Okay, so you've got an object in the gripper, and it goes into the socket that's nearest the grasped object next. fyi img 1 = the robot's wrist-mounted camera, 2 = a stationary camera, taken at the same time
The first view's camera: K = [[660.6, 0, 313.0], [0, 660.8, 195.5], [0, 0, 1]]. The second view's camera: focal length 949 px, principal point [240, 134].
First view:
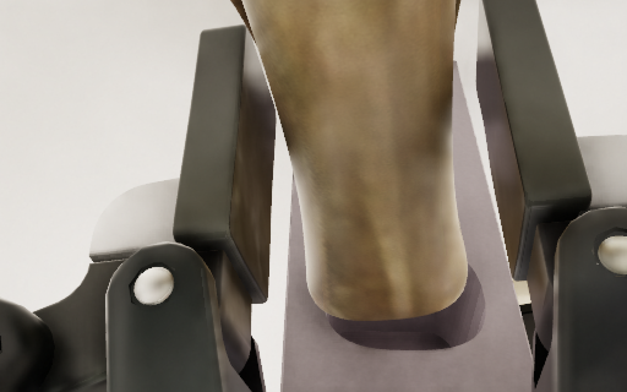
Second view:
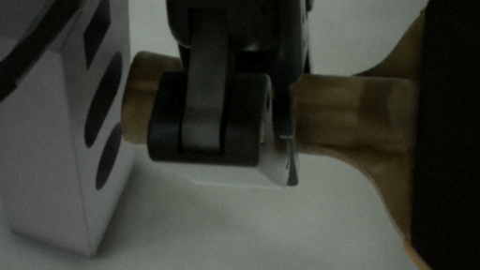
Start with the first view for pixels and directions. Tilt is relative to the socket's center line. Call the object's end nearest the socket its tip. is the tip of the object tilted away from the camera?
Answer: yes

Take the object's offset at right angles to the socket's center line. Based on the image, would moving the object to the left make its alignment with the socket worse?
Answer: Yes

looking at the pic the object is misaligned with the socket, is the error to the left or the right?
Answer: to the left

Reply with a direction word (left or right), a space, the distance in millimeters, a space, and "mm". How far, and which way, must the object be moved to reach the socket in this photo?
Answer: right 4.5 mm

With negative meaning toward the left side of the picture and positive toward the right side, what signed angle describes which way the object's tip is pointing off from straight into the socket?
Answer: +7°

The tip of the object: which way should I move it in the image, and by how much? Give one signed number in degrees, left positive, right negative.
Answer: 7°
